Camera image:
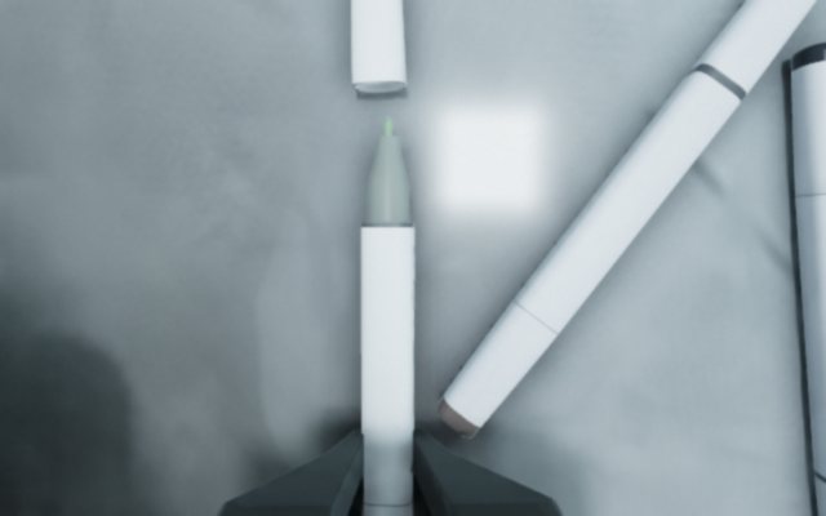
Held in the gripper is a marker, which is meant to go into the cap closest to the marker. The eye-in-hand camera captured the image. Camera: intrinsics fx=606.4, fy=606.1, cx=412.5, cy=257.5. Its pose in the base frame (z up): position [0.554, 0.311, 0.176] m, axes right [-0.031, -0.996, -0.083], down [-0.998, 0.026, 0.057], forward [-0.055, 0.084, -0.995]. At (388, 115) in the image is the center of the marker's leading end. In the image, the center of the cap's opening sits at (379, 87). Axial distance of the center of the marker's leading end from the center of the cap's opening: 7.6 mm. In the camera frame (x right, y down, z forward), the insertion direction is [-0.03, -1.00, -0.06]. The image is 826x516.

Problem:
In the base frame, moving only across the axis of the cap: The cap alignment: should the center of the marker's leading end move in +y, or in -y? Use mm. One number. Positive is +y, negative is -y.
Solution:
2.1
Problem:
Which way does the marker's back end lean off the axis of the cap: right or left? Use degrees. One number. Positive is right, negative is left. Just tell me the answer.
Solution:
-1.9
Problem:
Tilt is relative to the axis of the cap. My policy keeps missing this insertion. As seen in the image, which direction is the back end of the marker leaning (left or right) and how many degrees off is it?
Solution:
Left, 1.9 degrees
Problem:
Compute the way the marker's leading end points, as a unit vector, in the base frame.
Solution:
[1.00, -0.03, -0.01]
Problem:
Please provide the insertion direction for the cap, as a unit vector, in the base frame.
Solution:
[1.00, 0.00, 0.00]
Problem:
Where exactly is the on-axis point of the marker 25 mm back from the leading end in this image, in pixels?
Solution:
(388, 206)
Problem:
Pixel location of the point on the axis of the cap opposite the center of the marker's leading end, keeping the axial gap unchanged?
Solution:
(380, 115)
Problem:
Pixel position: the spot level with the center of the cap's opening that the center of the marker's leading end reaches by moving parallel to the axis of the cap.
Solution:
(387, 87)
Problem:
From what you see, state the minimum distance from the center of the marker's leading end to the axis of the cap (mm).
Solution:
2.1
